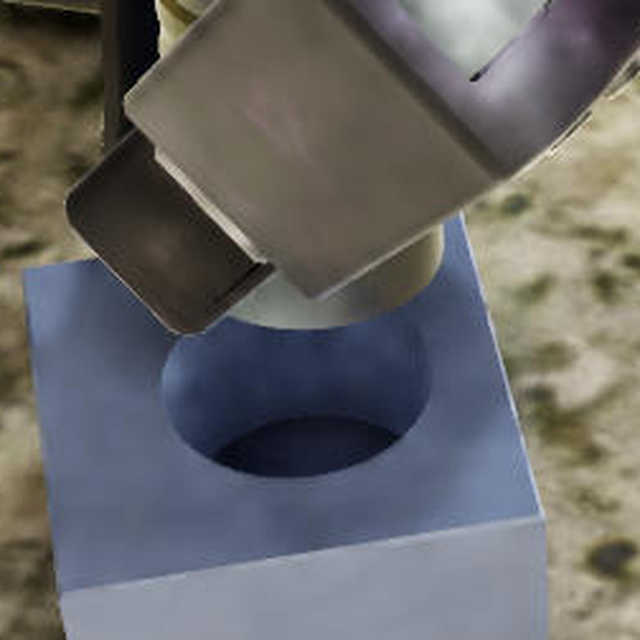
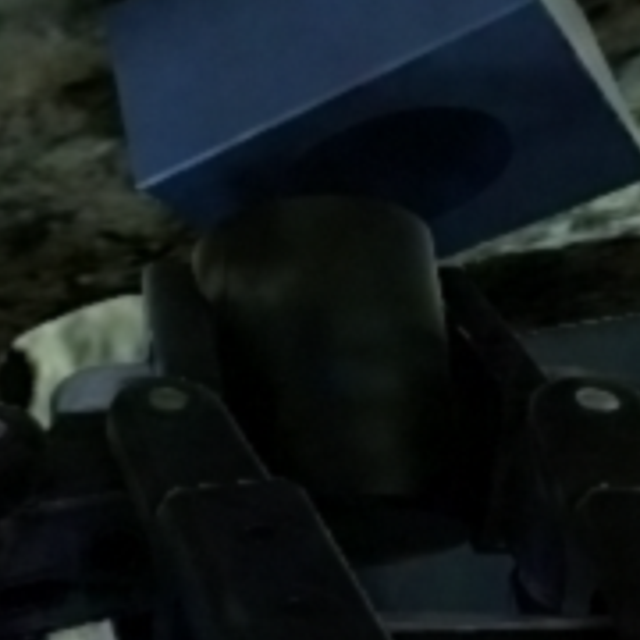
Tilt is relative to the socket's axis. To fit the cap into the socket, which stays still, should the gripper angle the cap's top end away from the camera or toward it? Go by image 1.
Angle the top end 7 degrees toward the camera.

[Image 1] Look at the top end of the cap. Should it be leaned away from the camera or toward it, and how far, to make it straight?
Toward the camera, 7 degrees

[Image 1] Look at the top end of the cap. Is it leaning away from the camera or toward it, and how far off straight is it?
Away from the camera, 7 degrees

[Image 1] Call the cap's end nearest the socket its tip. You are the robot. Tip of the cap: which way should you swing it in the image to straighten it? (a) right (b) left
a

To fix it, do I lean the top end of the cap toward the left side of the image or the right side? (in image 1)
Left side

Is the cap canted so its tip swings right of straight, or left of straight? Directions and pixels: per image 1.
Left

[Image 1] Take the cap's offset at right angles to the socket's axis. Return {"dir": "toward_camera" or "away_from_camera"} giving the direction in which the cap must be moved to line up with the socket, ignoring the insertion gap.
{"dir": "toward_camera"}

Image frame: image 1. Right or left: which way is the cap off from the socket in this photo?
It's off to the right.

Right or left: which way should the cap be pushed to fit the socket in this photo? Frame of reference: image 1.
It should be pushed to the left.
